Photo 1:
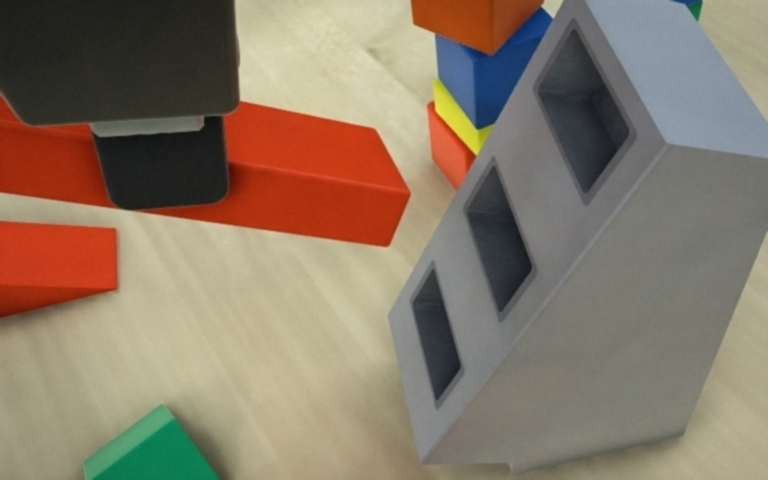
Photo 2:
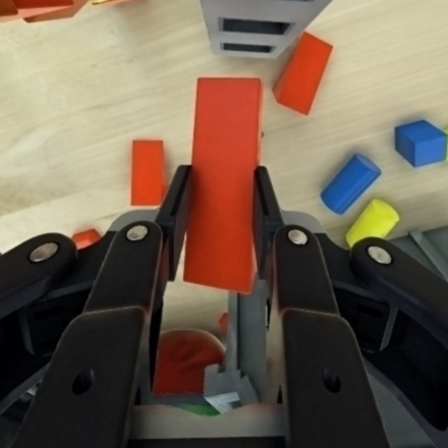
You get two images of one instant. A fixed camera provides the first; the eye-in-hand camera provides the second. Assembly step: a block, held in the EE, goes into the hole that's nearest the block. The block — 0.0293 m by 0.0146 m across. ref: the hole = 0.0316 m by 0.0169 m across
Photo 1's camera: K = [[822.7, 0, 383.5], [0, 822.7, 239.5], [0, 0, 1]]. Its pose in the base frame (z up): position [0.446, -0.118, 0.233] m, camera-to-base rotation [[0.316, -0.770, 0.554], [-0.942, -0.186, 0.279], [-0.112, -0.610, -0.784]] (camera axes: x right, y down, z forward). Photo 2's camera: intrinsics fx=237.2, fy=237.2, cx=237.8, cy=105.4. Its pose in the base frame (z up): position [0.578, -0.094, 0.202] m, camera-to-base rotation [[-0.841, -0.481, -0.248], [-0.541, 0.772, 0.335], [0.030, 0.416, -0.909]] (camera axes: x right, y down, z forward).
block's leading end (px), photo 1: [383, 186]
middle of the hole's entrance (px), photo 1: [496, 237]
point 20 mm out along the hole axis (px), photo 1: [417, 230]
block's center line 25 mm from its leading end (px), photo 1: [277, 167]
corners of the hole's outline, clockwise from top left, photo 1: [494, 163], [533, 268], [499, 314], [466, 211]
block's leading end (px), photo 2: [231, 80]
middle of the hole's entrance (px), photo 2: [254, 27]
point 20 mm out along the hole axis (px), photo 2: [252, 67]
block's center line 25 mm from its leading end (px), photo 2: [228, 133]
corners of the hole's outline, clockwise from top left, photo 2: [222, 18], [291, 23], [282, 34], [222, 30]
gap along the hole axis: 27 mm
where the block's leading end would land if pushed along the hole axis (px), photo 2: [234, 24]
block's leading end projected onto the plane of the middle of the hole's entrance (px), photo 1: [489, 197]

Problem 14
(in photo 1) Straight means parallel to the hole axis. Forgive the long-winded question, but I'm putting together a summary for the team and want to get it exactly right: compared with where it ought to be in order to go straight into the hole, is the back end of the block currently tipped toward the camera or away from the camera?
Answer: Toward

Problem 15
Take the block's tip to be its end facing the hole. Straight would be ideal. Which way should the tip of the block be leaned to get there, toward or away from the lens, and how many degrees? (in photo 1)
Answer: Toward the lens, 2.8°

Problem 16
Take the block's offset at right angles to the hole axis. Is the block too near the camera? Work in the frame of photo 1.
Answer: No

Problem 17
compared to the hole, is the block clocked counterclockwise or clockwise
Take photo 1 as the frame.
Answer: counterclockwise

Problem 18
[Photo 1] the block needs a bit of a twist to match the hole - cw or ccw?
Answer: cw

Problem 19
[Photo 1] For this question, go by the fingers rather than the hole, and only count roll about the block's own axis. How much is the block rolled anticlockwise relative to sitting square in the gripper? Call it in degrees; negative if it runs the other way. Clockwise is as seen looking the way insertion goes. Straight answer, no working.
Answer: 14.8

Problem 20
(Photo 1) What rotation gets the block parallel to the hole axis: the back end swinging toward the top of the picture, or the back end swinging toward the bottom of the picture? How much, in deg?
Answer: 3.4 degrees down
